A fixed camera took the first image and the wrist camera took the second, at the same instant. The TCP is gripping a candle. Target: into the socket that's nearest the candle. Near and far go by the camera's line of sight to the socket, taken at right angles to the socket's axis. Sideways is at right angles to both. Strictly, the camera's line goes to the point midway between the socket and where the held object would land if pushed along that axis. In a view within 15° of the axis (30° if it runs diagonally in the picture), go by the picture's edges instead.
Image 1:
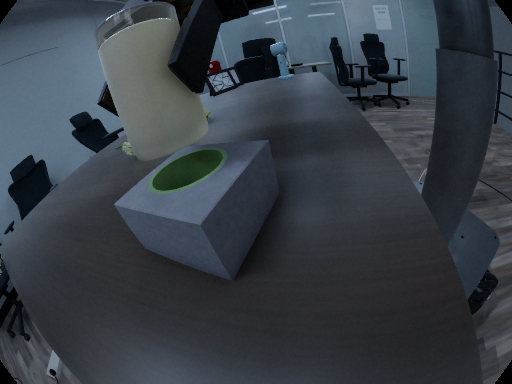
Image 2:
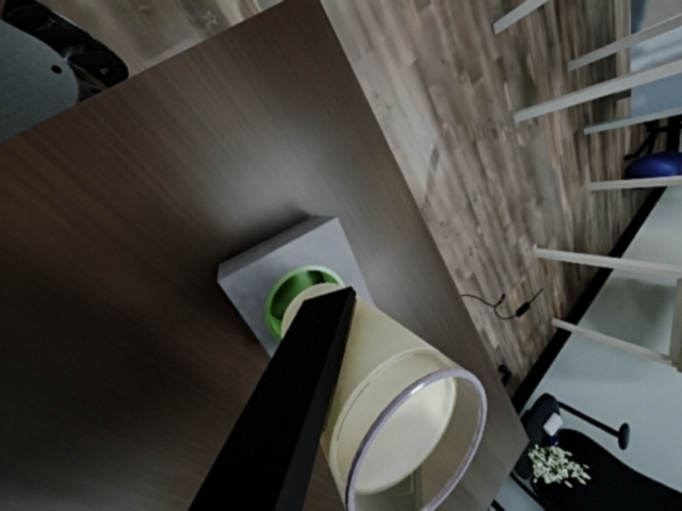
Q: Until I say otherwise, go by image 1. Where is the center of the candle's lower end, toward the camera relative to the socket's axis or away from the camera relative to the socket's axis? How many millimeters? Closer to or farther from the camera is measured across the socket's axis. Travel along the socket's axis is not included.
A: 1.5 mm away

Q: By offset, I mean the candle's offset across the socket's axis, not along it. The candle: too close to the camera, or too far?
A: Too far

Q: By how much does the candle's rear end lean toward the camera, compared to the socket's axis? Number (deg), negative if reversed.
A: -1.1

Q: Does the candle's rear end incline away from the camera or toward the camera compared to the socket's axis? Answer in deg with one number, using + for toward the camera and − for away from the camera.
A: -1.1

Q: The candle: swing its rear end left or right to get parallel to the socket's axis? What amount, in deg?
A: 1.0 degrees left

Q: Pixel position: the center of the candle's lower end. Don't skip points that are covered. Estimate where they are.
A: (172, 142)

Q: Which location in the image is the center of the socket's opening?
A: (186, 167)

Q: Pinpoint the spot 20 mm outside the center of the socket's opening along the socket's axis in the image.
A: (175, 140)

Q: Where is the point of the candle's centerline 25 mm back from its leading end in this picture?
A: (159, 106)

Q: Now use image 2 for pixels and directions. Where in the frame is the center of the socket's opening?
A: (309, 307)

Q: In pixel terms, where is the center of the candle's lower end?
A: (322, 321)

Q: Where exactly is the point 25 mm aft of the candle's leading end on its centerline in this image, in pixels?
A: (339, 343)

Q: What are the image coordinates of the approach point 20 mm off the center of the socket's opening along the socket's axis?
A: (320, 319)

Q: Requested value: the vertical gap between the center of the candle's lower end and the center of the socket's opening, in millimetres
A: 19.0

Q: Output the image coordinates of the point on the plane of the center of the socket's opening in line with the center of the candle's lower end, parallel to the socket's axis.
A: (311, 309)

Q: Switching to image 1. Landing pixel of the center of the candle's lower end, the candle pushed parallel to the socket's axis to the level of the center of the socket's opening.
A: (183, 168)
